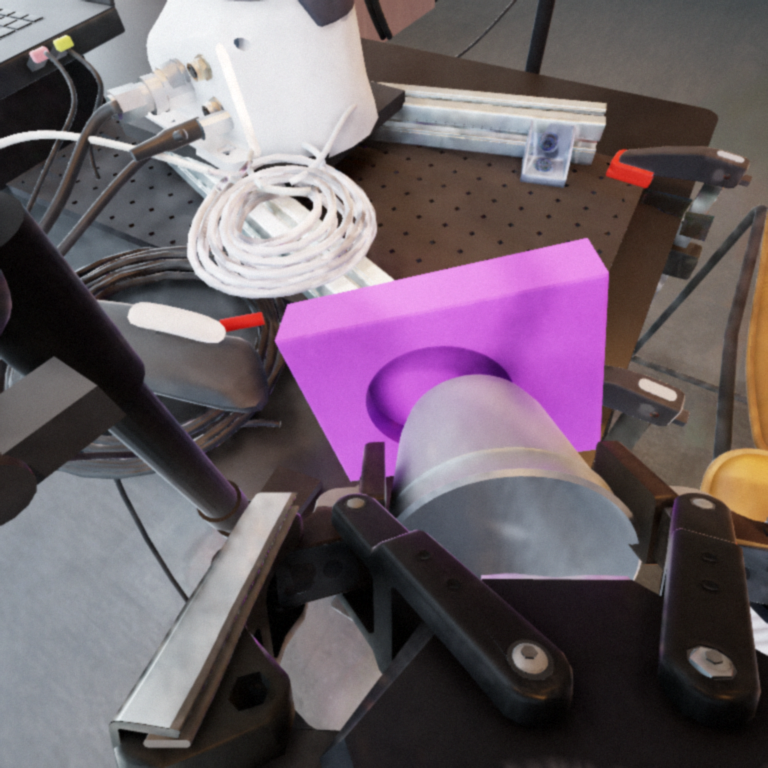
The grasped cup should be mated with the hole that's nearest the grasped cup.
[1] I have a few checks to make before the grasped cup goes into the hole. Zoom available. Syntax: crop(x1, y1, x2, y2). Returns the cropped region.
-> crop(270, 210, 730, 670)
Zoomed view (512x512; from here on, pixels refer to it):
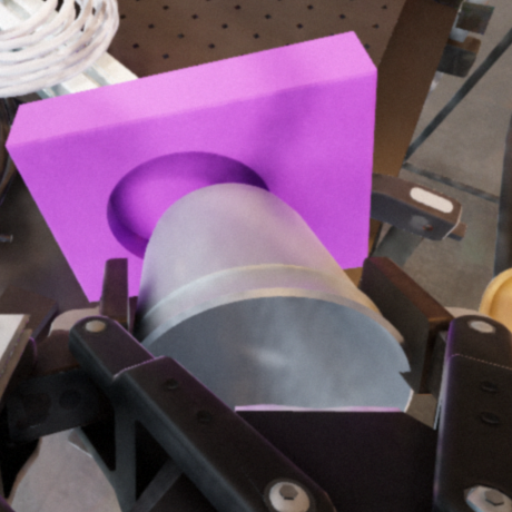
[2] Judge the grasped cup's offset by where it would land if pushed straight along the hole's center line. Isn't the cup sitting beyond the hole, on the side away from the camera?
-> Yes
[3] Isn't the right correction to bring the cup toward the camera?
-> Yes
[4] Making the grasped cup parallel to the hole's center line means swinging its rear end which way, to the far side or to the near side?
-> far side
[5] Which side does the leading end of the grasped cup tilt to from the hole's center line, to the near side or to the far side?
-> far side
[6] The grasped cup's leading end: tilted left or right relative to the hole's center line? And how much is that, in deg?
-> left, 4 degrees
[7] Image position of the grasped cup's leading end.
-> [223, 245]
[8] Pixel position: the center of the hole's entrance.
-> [188, 216]
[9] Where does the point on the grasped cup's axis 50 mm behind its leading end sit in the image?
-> [248, 341]
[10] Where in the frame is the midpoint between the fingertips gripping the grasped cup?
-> [240, 272]
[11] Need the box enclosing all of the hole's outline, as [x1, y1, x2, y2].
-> [106, 151, 273, 268]
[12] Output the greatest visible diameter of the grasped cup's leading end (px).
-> 148 px
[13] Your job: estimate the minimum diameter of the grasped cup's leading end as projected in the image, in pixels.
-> 119 px
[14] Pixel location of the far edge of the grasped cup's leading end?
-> [228, 300]
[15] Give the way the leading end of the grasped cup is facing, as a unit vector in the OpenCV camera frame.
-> [0.01, -0.50, 0.87]
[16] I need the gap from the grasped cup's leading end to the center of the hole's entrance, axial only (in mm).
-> 11.6 mm
